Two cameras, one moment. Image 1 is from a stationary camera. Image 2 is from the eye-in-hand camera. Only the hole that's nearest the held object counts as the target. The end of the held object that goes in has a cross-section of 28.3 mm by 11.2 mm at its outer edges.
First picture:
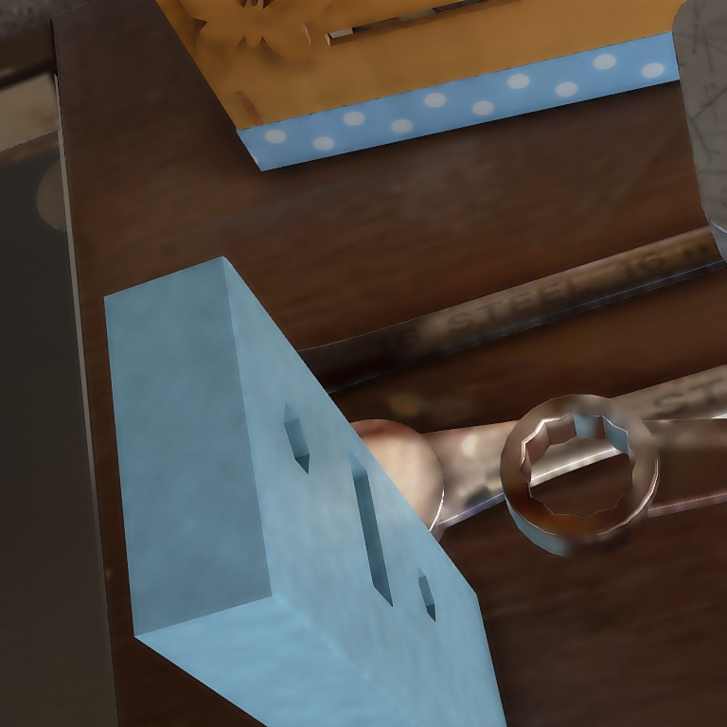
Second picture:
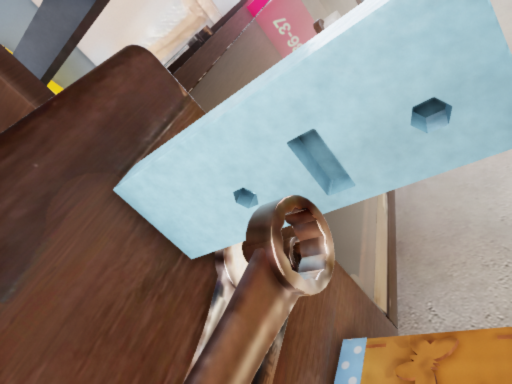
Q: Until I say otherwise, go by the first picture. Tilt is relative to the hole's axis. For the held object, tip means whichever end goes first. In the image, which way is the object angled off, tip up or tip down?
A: Tip up

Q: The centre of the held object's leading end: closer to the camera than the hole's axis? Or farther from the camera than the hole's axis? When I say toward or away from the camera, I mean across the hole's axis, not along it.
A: farther

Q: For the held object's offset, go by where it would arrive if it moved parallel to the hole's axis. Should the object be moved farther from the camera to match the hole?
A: No

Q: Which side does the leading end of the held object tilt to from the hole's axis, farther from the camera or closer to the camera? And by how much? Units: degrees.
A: closer, 1 deg
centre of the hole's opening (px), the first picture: [369, 526]
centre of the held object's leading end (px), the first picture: [502, 484]
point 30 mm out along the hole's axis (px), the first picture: [518, 481]
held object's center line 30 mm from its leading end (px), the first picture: [661, 466]
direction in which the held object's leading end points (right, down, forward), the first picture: [-0.98, 0.13, 0.17]
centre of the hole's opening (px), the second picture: [321, 164]
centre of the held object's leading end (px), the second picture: [308, 215]
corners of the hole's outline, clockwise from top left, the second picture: [285, 142], [314, 127], [356, 185], [328, 196]
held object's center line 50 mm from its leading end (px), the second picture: [237, 346]
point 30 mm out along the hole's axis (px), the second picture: [308, 219]
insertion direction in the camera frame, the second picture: [0.28, -0.65, 0.71]
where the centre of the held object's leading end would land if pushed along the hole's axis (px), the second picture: [320, 167]
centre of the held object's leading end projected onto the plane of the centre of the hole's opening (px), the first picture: [371, 523]

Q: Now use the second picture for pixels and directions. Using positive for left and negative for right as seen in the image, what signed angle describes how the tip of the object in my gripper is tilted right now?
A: -10°

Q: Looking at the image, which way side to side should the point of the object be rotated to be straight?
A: Left
